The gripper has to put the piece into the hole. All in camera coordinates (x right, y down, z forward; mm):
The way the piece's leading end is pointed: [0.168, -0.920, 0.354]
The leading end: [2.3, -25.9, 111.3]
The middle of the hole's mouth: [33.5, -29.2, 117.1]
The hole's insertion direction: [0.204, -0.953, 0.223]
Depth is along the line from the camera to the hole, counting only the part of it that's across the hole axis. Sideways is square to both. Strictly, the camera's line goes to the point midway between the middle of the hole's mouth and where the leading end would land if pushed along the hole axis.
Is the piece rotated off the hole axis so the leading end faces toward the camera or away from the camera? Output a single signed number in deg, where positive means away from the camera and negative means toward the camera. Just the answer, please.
8
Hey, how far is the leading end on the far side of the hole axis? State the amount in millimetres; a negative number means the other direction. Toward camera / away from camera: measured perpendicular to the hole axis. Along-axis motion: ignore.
-6.7
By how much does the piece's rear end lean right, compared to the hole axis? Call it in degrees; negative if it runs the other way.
3
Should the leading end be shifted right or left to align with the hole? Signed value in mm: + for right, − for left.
29.2
